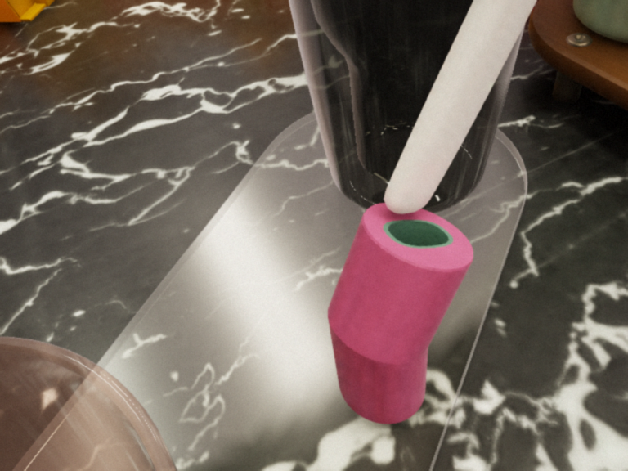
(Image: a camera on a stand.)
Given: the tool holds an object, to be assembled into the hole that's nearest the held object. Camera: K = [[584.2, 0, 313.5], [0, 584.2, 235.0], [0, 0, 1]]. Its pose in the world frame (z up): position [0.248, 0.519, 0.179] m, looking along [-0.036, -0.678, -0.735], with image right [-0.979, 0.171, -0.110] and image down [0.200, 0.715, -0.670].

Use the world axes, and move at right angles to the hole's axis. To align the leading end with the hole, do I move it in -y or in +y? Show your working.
Move right ≈ 6.4 mm, along [-0.81, 0.53, -0.26]
Move away from the camera ≈ -3.9 mm, along [-0.42, -0.83, -0.37]
y: 6.4 × 0.53 + -3.9 × -0.83 = 6.6 mm
So: +y
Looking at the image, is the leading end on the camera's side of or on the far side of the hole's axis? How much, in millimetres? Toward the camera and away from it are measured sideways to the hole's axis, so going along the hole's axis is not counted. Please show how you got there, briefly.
Leading end at [399, 212], hole at [418, 233]
Gap along the axis ≈ 1.5 mm
Pushed straight in, it lands at [397, 217]
Its miss has a component of 7.1 px away from the camera
Scale that way ≈ 1.81 px/mm
Offset = 7.1 / 1.81 = 3.9 mm
So: far side, 3.9 mm
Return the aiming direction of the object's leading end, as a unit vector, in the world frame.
[0.44, 0.12, -0.89]
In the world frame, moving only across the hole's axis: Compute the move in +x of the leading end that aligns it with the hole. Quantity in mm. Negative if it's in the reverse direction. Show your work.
Move right ≈ 6.4 mm, along [-0.81, 0.53, -0.26]
Move away from the camera ≈ -3.9 mm, along [-0.42, -0.83, -0.37]
x: 6.4 × -0.81 + -3.9 × -0.42 = -3.5 mm
So: -3.5
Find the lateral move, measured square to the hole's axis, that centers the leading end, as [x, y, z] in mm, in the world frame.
[-3.5, 6.7, -0.2]
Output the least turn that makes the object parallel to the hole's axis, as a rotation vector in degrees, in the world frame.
[3, 2, 2]
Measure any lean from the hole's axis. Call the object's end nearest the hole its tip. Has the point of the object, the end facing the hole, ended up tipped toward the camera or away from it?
Away from it
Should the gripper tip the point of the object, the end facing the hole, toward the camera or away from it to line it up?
Toward the camera
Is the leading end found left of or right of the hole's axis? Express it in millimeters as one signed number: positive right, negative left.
-6.4
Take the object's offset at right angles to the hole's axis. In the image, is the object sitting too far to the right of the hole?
No
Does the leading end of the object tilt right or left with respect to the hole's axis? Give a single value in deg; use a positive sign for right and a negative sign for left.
-4
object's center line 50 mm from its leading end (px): [495, 18]
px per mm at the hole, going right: 4.1
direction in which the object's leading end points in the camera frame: [-0.31, 0.77, 0.55]
